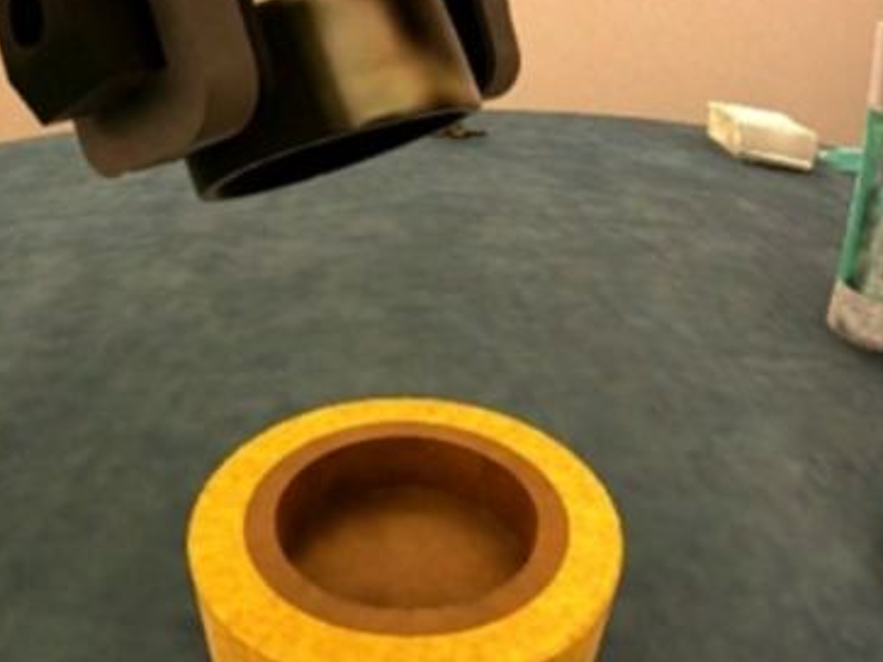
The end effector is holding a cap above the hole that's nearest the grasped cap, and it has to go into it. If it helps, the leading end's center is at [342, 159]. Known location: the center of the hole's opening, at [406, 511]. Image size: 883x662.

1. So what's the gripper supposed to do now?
Tilt the cap's tail end 19° to the right and 19° toward the viewer, pivoting on its leading end. Move the cap 6.3 mm to the right and 6.6 mm toward the viewer. Then push it straight in.
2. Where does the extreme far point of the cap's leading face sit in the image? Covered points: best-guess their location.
[361, 166]
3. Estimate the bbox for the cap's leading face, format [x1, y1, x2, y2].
[203, 105, 484, 212]
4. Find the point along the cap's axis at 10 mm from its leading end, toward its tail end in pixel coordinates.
[307, 70]
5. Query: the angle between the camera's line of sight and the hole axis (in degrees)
50°
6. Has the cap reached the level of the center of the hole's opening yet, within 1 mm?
No
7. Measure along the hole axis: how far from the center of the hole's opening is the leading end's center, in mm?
40.3 mm
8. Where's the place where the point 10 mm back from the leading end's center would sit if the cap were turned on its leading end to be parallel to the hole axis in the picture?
[338, 62]
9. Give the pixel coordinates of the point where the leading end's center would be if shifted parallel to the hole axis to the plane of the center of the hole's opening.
[354, 478]
